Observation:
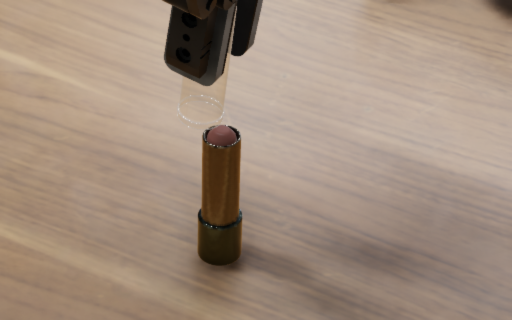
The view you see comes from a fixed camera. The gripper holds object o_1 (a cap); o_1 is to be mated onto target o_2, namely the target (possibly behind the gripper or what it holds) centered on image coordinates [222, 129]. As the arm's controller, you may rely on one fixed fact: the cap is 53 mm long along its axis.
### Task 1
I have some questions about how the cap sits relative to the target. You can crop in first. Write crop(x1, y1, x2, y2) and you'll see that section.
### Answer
crop(150, 60, 250, 160)
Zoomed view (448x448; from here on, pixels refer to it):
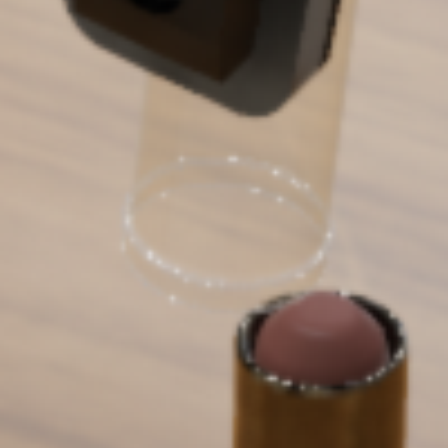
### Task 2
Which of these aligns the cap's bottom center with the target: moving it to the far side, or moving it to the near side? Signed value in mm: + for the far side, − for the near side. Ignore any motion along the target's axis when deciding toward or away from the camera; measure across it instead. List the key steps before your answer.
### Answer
Bottom at (225, 249), target at (322, 310)
Gap along the axis ≈ 3.0 mm
Pushed straight on, it lands at (224, 278)
Its miss has a component of 30.7 px to the far side
Scale that way ≈ 6.82 px/mm
Offset = 30.7 / 6.82 = 4.5 mm
Answer: -4.5
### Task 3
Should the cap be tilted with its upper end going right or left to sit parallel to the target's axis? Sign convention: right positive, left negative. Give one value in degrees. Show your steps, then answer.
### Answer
Bottom at (225, 249)
10 mm back along its center line: (236, 157)
If it were straight, that would be at (226, 153)
The difference has a component of 10.0 px right
At about 11.73 px/mm, that's 10.0 / 11.73 = 0.9 mm
Its upper end leans asin(0.9 / 10) = 5° that way, so its bottom points left
Answer: -5
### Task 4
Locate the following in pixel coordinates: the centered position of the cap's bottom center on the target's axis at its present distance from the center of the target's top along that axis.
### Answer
(323, 281)
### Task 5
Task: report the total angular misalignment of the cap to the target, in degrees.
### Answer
5
